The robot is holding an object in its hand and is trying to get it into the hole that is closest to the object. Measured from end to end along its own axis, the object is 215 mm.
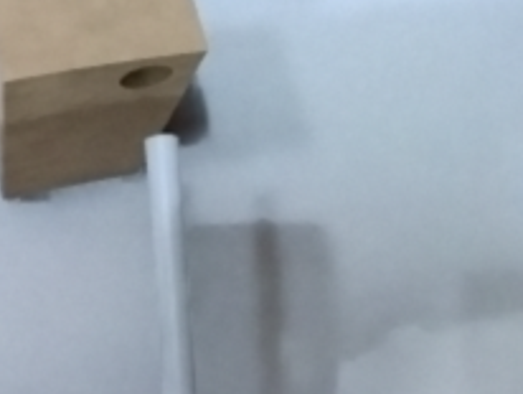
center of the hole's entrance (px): [146, 77]
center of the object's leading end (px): [161, 139]
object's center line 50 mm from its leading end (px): [174, 356]
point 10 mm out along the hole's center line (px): [156, 116]
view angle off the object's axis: 76°
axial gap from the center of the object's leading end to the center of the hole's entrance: 13.4 mm
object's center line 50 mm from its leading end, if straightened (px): [215, 351]
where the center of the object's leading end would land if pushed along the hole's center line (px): [147, 87]
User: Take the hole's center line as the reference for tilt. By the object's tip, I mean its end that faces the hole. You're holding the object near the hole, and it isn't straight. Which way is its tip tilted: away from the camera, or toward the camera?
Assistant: toward
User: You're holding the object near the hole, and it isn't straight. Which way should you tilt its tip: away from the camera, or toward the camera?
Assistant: away
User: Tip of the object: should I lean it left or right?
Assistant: Left.
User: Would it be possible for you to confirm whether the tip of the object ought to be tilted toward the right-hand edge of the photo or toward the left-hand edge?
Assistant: It ought to be tilted toward the left-hand edge.
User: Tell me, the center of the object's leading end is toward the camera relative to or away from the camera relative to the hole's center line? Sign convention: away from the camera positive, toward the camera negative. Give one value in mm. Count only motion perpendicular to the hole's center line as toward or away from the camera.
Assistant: +6.5
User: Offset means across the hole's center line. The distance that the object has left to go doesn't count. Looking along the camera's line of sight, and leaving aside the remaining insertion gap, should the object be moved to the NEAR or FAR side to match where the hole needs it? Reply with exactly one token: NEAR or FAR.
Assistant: NEAR
